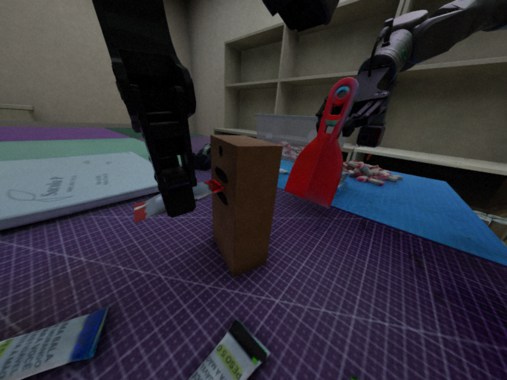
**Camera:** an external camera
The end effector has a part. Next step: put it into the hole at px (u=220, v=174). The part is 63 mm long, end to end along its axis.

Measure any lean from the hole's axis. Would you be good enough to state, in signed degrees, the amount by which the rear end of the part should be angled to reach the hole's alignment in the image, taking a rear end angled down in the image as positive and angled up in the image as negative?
-12°
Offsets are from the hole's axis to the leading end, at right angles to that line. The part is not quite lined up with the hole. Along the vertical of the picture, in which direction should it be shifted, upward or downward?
Upward
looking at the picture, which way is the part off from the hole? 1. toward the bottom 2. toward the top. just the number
1
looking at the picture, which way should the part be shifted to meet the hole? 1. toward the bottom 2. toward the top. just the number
2
